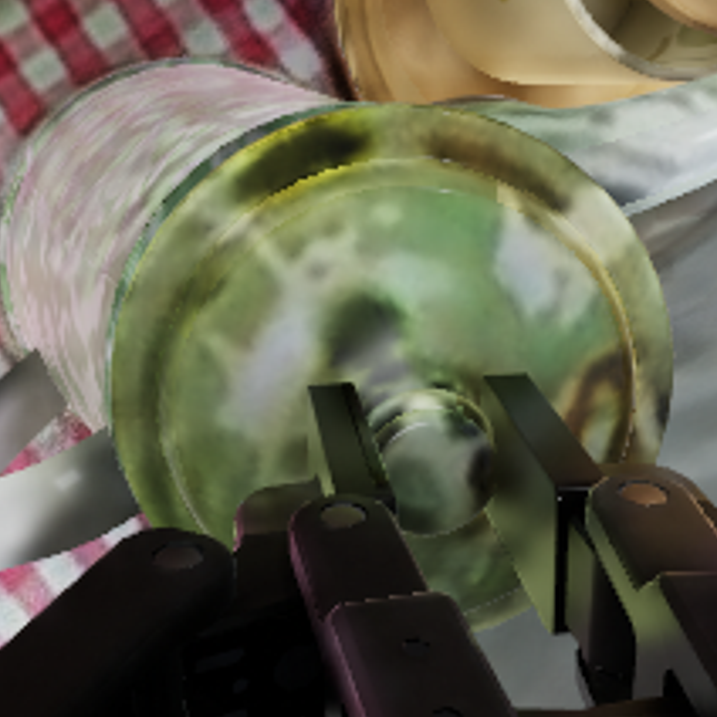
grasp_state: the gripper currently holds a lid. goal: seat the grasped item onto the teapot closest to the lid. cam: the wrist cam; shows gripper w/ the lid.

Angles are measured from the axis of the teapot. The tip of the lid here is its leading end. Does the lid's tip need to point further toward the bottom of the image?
Yes

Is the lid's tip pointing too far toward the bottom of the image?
No

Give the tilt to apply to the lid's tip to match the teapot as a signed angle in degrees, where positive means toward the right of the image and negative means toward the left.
-11°

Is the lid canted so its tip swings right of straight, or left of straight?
Right

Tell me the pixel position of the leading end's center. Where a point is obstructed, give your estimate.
[393, 391]

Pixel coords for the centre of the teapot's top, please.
[364, 373]

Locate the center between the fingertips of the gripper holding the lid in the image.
[417, 438]

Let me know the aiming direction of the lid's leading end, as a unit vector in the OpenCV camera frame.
[-0.07, -0.31, 0.95]

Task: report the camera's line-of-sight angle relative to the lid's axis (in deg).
23°

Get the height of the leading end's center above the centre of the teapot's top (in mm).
15.5 mm

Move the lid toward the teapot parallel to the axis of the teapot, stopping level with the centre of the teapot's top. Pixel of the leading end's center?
[364, 371]

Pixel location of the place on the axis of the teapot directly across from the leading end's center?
[393, 392]
